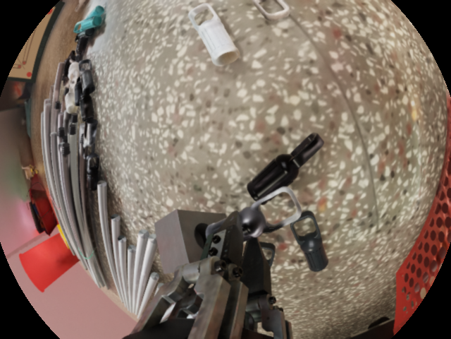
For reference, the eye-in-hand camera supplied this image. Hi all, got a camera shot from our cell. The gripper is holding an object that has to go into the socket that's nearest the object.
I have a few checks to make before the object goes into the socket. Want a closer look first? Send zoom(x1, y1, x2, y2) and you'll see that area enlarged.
zoom(150, 149, 340, 339)
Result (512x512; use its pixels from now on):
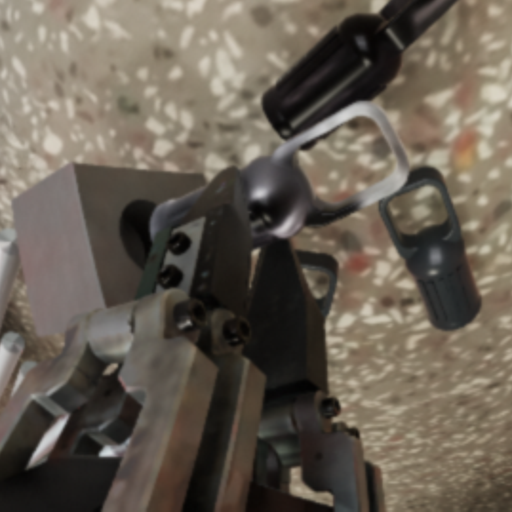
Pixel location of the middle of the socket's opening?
(150, 235)
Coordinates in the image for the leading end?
(176, 240)
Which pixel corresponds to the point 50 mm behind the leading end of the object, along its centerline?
(303, 184)
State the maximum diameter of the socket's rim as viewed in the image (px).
78 px
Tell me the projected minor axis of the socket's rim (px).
53 px
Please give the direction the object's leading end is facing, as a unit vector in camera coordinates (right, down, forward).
[-0.79, 0.51, 0.34]
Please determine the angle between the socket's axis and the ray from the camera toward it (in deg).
48°
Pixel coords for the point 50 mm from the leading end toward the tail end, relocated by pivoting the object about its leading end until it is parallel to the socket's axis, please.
(299, 186)
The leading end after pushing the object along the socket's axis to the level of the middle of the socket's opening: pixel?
(158, 246)
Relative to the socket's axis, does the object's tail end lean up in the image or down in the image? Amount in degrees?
0°
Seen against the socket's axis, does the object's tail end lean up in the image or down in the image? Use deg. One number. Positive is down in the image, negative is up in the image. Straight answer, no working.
0
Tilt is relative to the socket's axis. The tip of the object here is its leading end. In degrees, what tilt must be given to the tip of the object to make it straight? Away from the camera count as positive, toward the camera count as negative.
+5°
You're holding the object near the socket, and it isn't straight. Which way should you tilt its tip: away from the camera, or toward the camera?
away
